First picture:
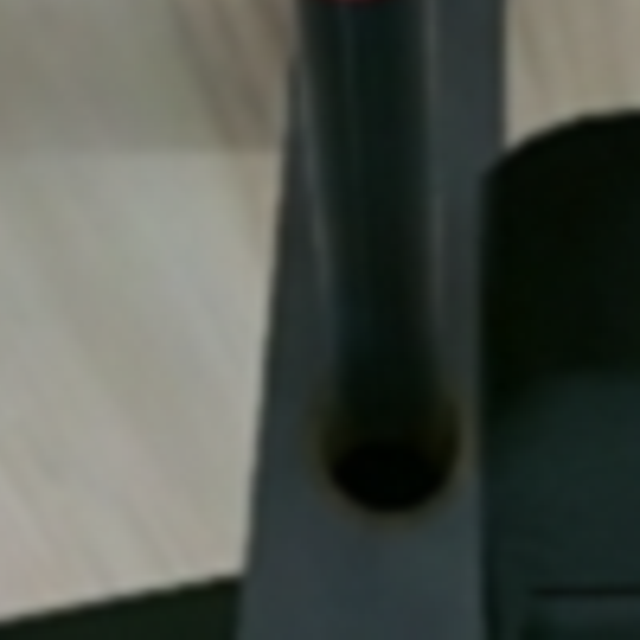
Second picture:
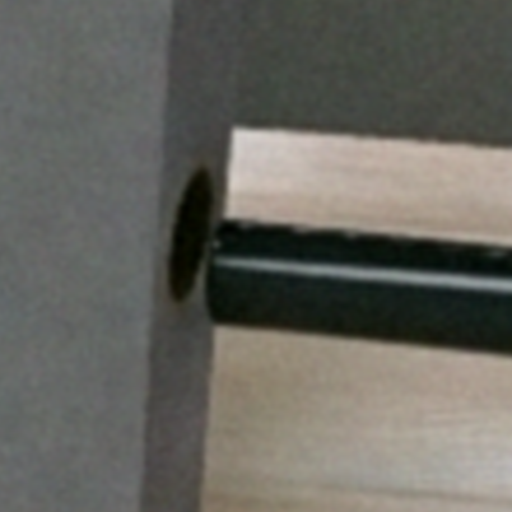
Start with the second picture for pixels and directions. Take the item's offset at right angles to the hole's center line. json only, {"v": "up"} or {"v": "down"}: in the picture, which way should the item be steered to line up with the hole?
{"v": "up"}
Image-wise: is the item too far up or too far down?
Too far down
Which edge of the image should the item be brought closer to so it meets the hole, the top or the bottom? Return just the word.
top
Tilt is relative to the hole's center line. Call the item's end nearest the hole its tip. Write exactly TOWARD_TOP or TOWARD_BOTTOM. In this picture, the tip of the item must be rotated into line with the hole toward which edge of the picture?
TOWARD_TOP
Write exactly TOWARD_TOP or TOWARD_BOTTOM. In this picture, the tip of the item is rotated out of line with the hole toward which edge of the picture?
TOWARD_BOTTOM
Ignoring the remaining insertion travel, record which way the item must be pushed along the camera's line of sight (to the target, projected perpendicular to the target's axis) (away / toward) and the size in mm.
Toward, 2.0 mm
